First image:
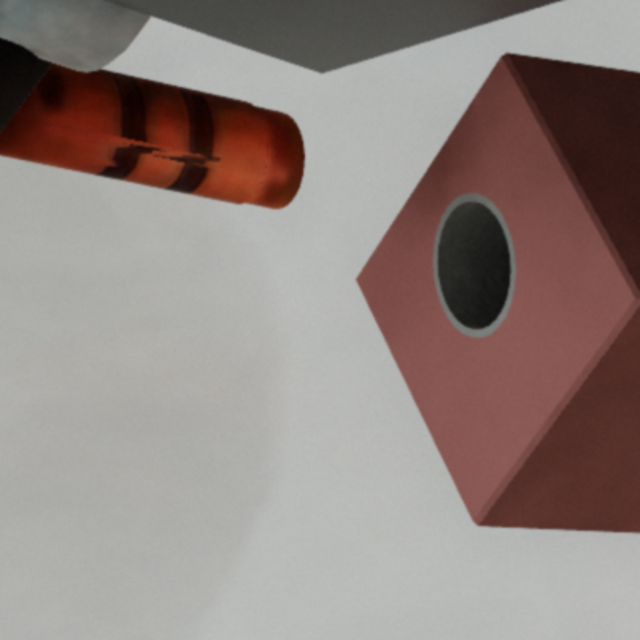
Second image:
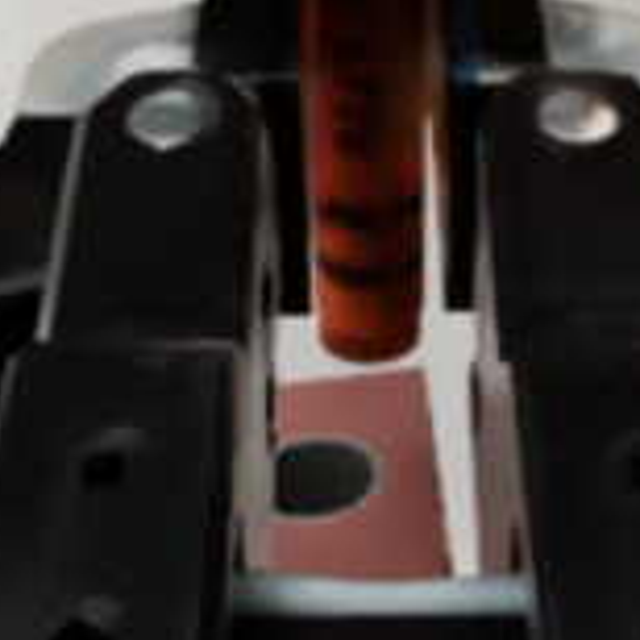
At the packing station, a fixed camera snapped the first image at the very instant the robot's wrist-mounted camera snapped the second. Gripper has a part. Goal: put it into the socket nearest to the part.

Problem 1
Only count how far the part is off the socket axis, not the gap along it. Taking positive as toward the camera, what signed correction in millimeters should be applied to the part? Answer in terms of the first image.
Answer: +4.1 mm
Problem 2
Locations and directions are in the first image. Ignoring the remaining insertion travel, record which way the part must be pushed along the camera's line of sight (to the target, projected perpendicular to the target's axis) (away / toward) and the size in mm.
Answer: Toward, 4.1 mm
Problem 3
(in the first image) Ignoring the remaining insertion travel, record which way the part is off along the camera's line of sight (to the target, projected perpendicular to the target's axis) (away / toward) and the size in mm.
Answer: Away, 4.1 mm
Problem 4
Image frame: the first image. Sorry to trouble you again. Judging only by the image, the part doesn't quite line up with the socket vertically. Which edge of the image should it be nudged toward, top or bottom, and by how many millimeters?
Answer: Bottom, 7.3 mm
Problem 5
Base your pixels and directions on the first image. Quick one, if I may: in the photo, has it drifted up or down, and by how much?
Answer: Up, 7.3 mm
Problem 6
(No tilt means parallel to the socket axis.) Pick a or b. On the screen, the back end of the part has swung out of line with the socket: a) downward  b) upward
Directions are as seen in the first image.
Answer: b
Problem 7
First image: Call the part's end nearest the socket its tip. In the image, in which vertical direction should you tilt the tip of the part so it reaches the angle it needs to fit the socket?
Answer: Up
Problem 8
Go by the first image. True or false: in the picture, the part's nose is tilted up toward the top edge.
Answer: False
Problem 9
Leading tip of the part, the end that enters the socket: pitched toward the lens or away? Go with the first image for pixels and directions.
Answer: Toward the lens
